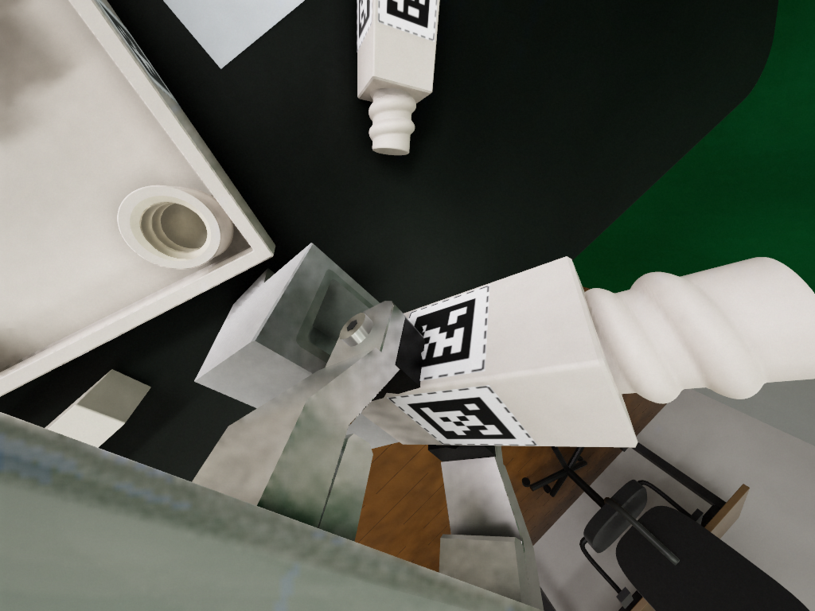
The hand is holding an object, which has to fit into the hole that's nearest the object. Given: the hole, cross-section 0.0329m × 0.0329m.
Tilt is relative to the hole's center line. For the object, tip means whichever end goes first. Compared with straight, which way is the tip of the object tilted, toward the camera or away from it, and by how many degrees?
Away from the camera, 6.9°
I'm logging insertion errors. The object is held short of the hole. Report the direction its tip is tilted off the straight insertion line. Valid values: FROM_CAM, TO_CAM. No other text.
FROM_CAM
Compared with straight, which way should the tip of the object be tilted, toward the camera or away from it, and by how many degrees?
Toward the camera, 6.9°
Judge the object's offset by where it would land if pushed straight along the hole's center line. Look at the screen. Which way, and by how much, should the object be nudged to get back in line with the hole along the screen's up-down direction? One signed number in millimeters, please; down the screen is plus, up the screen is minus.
-22.9 mm
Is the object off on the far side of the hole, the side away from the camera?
No
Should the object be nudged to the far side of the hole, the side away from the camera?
Yes
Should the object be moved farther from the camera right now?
Yes
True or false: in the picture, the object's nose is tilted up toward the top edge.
True
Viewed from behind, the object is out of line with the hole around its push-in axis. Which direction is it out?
Clockwise
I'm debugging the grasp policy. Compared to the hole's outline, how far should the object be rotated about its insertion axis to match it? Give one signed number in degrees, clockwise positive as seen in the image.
-6.3°
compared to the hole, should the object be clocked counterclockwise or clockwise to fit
counterclockwise
